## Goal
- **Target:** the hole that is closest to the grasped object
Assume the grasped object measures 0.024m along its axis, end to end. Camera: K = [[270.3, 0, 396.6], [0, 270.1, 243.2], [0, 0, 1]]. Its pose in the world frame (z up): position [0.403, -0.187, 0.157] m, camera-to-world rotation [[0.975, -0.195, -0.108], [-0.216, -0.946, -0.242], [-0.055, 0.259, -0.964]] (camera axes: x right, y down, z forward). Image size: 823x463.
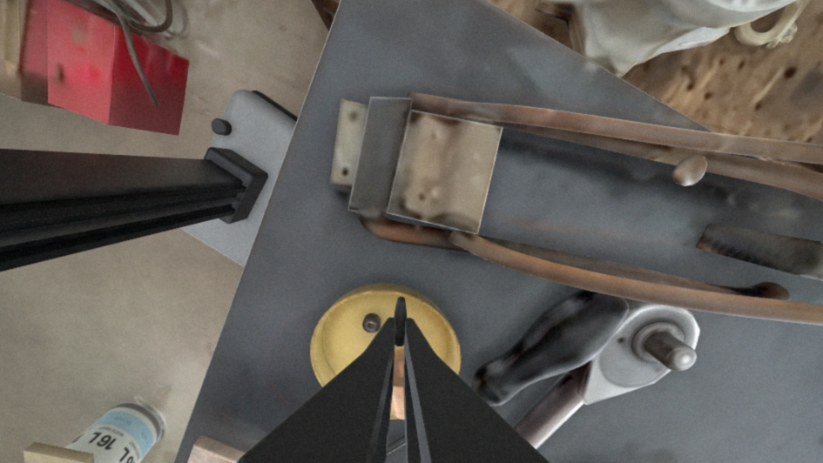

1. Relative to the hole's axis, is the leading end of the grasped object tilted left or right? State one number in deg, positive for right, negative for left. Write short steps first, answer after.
Leading end at x=399, y=342
20 mm back along its center line: x=400, y=306
If it were straight, that would be at x=393, y=307
The difference has a component of 7.3 px right
At about 2.56 px/mm, that's 7.3 / 2.56 = 2.9 mm
Its tail end leans asin(2.9 / 20) = 8° that way, so its leading end points left
Answer: -8

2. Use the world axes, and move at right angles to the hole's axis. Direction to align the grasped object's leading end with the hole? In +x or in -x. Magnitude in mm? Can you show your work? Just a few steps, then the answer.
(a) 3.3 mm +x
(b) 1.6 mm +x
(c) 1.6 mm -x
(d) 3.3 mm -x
Move right ≈ -1.2 mm, along [0.99, -0.07, -0.15]
Move away from the camera ≈ 3.2 mm, along [-0.13, 0.25, -0.96]
x: -1.2 × 0.99 + 3.2 × -0.13 = -1.6 mm
Answer: c

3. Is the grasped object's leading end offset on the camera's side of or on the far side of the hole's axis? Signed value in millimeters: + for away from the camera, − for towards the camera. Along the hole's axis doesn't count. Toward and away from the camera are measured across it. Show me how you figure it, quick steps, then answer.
Leading end at x=399, y=342, hole at x=401, y=368
Gap along the axis ≈ 21.3 mm
Pushed straight in, it lands at x=404, y=374
Its miss has a component of 6.2 px towards the camera
Scale that way ≈ 1.9 px/mm
Offset = 6.2 / 1.9 = 3.3 mm
Answer: -3.3

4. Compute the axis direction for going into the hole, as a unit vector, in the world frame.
[-0.10, -0.96, -0.24]

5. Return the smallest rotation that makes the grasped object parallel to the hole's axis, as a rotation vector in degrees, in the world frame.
[1, -2, 8]

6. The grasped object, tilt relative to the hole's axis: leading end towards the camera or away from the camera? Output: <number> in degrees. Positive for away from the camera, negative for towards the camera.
0

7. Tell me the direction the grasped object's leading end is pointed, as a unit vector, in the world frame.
[-0.24, -0.95, -0.22]

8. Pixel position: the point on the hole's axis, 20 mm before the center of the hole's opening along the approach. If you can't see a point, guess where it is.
x=396, y=339

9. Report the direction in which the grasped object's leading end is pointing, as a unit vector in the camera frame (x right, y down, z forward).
[-0.02, 0.89, 0.46]

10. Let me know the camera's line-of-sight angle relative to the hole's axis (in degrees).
37
